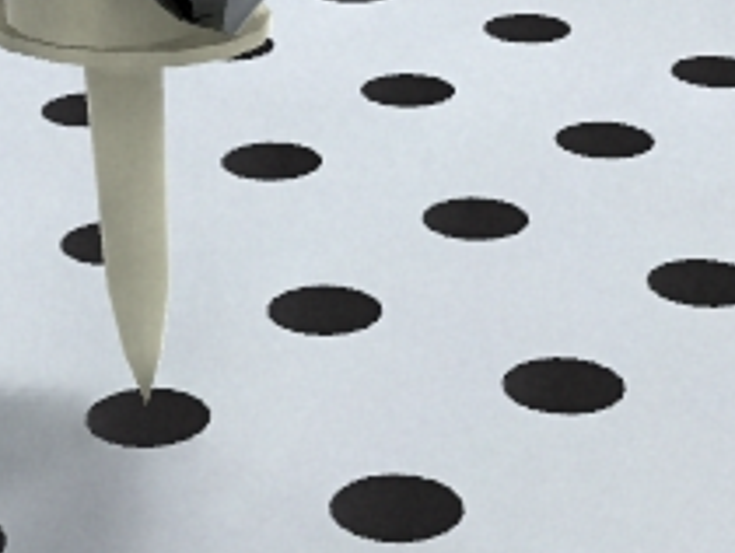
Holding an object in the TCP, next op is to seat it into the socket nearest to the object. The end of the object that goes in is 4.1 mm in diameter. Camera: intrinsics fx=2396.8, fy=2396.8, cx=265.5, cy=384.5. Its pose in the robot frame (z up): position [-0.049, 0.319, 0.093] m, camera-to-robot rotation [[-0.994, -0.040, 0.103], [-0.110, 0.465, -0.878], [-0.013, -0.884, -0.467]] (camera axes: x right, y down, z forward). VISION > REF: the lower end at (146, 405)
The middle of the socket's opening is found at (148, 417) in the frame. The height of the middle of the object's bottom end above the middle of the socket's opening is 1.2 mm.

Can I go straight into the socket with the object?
Yes. It's lined up and straight, so push it straight in.

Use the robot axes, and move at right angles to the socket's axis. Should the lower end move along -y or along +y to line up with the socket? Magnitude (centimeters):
-y, 0.03 cm

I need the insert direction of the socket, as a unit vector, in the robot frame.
[0.00, 0.00, -1.00]

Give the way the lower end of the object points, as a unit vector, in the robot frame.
[-0.02, -0.01, -1.00]

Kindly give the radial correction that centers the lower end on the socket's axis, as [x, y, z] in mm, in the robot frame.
[0.0, -0.3, 0.0]

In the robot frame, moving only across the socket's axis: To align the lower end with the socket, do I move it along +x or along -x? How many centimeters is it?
0.00 cm

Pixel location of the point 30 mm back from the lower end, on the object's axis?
(122, 55)

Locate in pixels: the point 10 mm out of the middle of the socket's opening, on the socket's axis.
(143, 306)

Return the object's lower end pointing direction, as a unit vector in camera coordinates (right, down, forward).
[0.04, 0.88, 0.48]

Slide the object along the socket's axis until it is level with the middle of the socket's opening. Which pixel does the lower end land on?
(147, 418)

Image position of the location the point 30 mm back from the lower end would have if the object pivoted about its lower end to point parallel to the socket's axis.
(132, 53)

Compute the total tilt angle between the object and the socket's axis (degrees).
2 degrees

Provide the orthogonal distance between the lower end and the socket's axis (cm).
0.03 cm
